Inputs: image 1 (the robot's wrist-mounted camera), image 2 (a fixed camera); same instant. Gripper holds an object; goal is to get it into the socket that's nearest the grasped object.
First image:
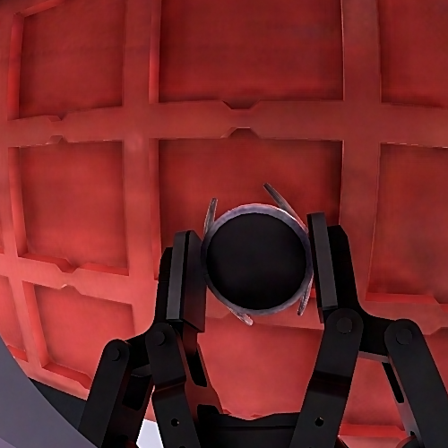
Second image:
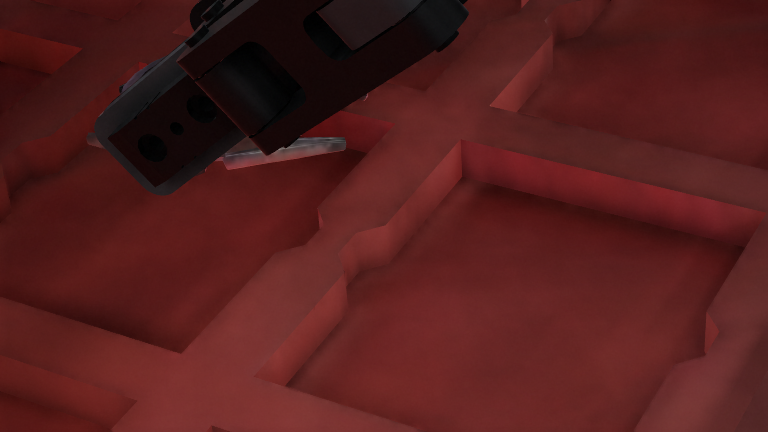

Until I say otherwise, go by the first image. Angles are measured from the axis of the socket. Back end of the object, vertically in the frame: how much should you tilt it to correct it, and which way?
3.4°, down
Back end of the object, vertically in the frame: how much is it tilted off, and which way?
3.4°, up
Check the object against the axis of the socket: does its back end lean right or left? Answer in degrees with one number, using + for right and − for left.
3.1
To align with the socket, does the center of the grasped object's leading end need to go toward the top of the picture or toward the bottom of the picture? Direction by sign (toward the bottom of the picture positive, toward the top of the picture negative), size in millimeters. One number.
-13.7
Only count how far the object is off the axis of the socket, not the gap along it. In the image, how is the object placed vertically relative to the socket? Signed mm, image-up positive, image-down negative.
-13.7 mm
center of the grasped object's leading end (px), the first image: [258, 256]
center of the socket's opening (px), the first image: [239, 216]
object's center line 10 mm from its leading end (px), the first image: [255, 262]
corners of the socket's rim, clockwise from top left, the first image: [148, 128], [345, 129], [332, 307], [153, 287]
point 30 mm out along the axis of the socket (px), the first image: [220, 232]
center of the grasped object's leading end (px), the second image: [229, 125]
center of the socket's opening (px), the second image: [156, 191]
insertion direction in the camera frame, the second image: [0.06, 0.81, 0.58]
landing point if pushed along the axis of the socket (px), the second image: [236, 176]
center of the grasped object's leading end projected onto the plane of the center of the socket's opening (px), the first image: [264, 247]
